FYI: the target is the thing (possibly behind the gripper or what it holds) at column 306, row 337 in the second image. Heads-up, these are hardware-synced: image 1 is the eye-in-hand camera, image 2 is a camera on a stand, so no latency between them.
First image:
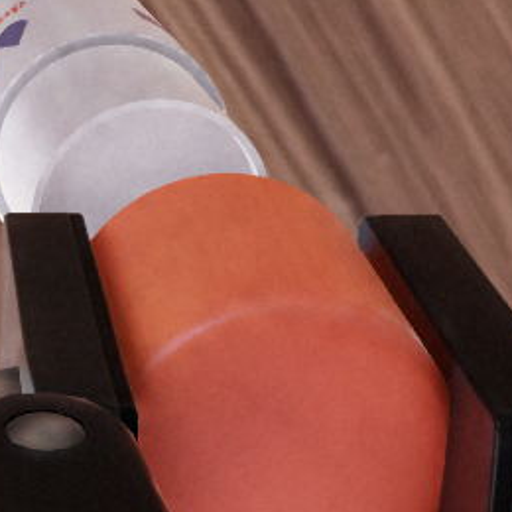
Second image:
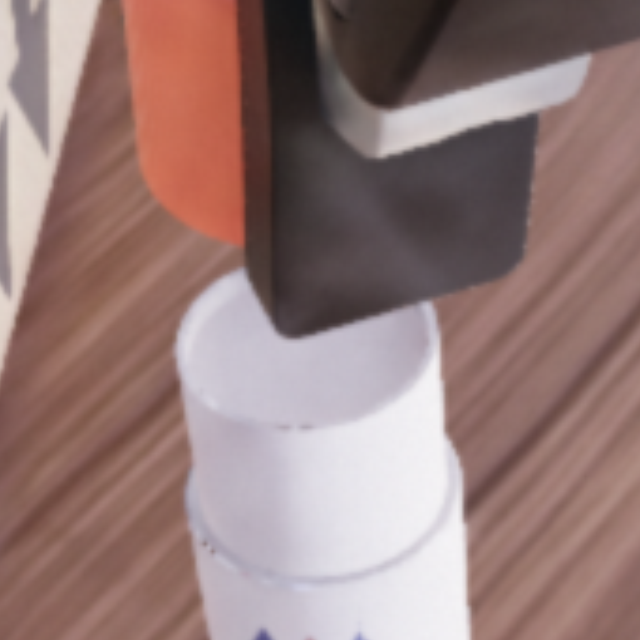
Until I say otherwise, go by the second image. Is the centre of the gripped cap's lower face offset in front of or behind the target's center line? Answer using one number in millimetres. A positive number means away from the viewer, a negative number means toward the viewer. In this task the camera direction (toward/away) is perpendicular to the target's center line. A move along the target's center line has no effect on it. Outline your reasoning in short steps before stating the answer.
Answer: The second image: leading end at (298, 141), target at (306, 337)
The first image: leading end at (216, 316), target at (151, 216)
Let g be the gap along the axis, d the offset away from the second image's camera, and s the offset to the right in the second image
s ≈ 1.2 mm
In the second image it looks 16.2 mm out along the axis: 0.74 g + 0.68 d = 16.2
In the first image it looks -0.3 mm across the axis (right is positive): 0.62 d - 0.79 s = -0.3
Solving: g = 20.9 mm, d = 1.0 mm
Answer: 1.0
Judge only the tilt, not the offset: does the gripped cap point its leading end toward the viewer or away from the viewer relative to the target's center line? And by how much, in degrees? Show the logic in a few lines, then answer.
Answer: Leading end at (298, 141)
10 mm back along its center line: (294, 46)
If it were straight, that would be at (288, 42)
The difference has a component of 4.9 px toward the viewer
At about 7.39 px/mm, that's 4.9 / 7.39 = 0.7 mm
Its tail end leans asin(0.7 / 10) = 4° that way, so its leading end points away from the viewer
Answer: away, 4 deg
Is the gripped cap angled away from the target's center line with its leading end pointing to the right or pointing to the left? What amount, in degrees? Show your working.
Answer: Leading end at (298, 141)
10 mm back along its center line: (294, 46)
If it were straight, that would be at (288, 42)
The difference has a component of 5.8 px to the right
At about 12.49 px/mm, that's 5.8 / 12.49 = 0.5 mm
Its tail end leans asin(0.5 / 10) = 3° that way, so its leading end points to the left
Answer: left, 3 deg
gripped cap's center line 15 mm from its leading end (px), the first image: (253, 397)
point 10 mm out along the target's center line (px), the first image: (177, 254)
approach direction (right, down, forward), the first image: [-0.09, -0.29, 0.95]
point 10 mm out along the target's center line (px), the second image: (296, 252)
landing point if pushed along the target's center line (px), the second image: (318, 328)
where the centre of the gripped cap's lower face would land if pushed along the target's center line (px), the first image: (157, 229)
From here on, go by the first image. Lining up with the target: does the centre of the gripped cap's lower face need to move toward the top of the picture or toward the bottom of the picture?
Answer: up
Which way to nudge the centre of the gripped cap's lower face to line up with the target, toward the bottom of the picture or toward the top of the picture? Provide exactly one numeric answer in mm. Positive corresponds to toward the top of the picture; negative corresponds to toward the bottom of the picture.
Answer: 1.4
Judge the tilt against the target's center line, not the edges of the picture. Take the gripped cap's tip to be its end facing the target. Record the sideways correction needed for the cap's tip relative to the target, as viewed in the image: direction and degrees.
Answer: Left, 4°
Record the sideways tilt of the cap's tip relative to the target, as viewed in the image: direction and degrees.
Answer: Right, 4°
